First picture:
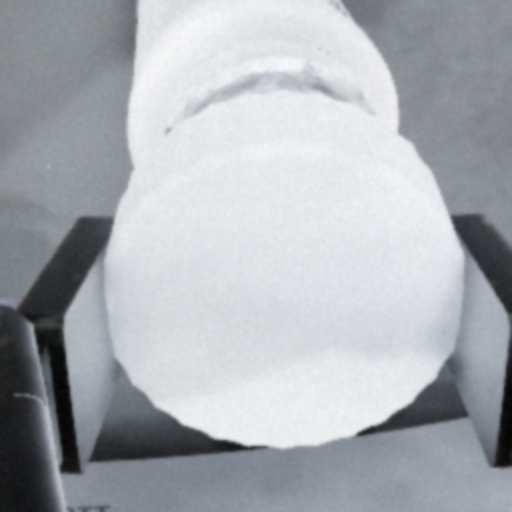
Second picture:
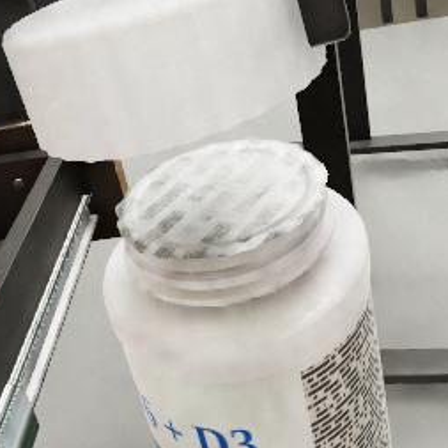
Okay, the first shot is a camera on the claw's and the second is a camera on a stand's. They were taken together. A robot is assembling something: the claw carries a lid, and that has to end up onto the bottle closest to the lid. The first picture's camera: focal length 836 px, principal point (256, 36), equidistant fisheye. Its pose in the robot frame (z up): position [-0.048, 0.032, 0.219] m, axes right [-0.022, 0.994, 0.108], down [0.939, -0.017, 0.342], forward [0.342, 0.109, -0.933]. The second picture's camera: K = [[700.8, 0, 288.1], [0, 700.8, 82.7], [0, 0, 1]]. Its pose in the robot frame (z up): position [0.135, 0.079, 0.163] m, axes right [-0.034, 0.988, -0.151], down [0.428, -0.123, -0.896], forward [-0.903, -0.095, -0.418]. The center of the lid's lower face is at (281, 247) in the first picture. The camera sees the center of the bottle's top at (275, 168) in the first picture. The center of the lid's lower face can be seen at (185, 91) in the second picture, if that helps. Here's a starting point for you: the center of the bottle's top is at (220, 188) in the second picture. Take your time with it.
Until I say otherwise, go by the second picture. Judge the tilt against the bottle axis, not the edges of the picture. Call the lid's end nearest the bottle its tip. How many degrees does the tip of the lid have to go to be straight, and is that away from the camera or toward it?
7°, away from the camera
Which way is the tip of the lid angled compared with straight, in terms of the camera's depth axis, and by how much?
Toward the camera, 7°
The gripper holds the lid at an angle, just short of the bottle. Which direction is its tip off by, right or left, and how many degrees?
Right, 5 degrees
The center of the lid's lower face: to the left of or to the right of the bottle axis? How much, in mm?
Left, 2.2 mm
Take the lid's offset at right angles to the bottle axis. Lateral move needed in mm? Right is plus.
2.2 mm
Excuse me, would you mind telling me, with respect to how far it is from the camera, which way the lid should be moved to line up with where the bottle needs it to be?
Farther from the camera
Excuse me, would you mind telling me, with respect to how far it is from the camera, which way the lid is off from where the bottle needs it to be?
Too near the camera
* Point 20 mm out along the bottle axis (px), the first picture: (291, 230)
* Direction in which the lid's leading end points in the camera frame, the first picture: [0.00, -0.25, 0.97]
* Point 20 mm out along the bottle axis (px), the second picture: (199, 95)
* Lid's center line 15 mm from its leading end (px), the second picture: (158, 10)
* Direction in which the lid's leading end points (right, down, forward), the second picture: [0.25, 0.92, 0.31]
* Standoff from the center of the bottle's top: 21.9 mm
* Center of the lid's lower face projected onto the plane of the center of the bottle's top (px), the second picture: (210, 194)
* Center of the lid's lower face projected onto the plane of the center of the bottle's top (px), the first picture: (264, 177)
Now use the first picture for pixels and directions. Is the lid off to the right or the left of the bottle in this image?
The left
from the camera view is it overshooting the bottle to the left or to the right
to the left
